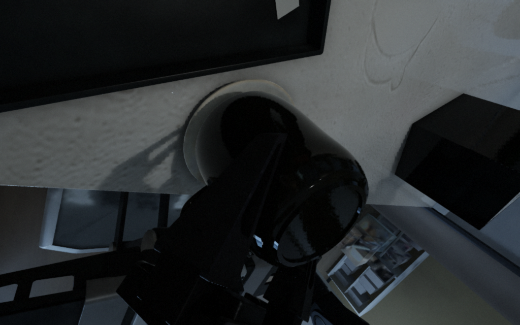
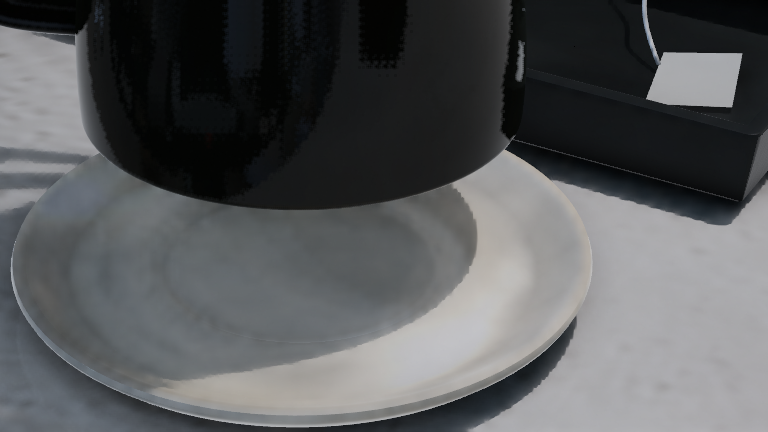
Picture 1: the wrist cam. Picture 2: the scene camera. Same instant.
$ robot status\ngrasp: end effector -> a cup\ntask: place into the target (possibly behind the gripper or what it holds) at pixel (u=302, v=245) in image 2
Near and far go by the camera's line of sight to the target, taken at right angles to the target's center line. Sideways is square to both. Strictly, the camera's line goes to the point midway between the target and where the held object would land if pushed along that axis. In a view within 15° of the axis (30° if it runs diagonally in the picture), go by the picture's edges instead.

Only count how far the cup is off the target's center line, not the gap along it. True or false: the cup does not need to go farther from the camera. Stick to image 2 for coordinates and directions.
True
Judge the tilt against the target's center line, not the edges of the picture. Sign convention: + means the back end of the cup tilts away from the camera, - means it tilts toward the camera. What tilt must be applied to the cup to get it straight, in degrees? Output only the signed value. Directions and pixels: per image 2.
-3
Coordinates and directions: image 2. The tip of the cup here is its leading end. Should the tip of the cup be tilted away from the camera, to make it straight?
Yes
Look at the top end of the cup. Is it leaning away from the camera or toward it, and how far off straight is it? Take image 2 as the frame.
Away from the camera, 3 degrees
